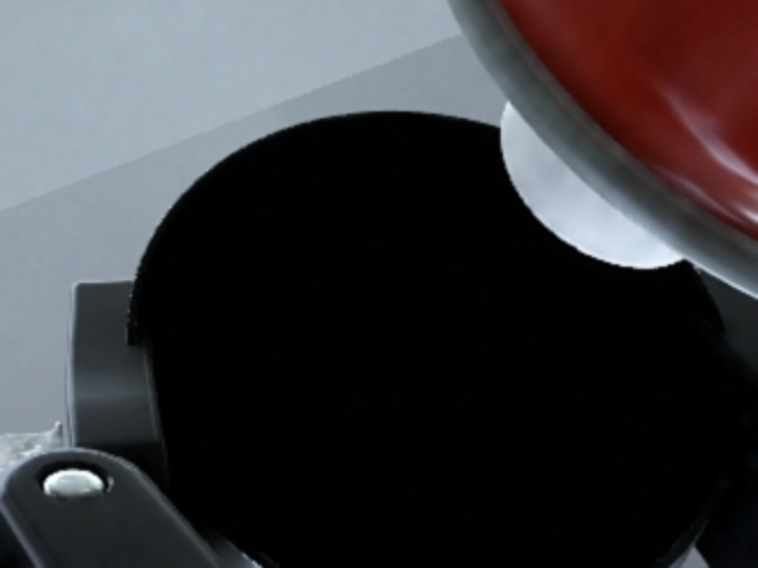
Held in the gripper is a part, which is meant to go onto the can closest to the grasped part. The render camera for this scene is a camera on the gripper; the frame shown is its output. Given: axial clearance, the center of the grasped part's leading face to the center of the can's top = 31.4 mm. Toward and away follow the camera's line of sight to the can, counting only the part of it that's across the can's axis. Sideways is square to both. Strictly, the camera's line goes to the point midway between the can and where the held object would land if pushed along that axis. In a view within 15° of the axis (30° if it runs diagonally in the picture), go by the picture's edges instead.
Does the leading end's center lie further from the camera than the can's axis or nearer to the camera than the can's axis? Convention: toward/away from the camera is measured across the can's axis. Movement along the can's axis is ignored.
Further
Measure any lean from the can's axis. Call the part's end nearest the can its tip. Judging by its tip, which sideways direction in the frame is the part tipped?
Left
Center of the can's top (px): (602, 170)
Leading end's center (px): (425, 338)
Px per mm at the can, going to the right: 14.4
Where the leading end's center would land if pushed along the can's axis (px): (605, 154)
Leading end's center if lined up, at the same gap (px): (422, 353)
